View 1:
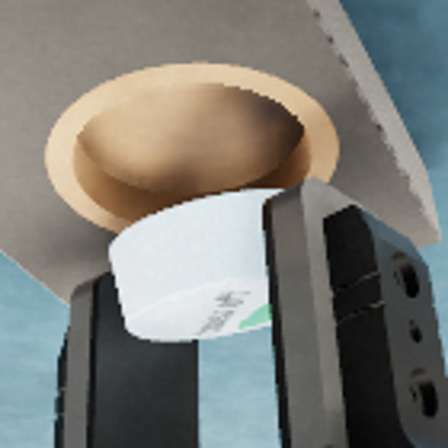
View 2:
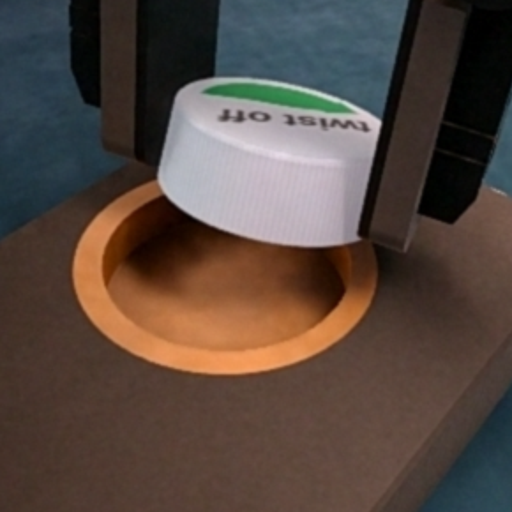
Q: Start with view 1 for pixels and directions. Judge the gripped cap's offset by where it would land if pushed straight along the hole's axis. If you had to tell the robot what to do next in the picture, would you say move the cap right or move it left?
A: I'd say move it left.
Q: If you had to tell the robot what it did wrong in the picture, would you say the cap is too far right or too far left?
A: I'd say it's too far right.
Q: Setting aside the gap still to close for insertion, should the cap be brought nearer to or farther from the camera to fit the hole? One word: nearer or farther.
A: nearer
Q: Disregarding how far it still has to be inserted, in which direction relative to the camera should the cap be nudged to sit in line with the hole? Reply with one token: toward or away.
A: toward
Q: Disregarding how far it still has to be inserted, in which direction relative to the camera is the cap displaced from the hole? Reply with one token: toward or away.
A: away
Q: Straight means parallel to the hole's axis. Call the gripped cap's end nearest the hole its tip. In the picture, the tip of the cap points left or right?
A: left
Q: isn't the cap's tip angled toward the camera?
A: yes
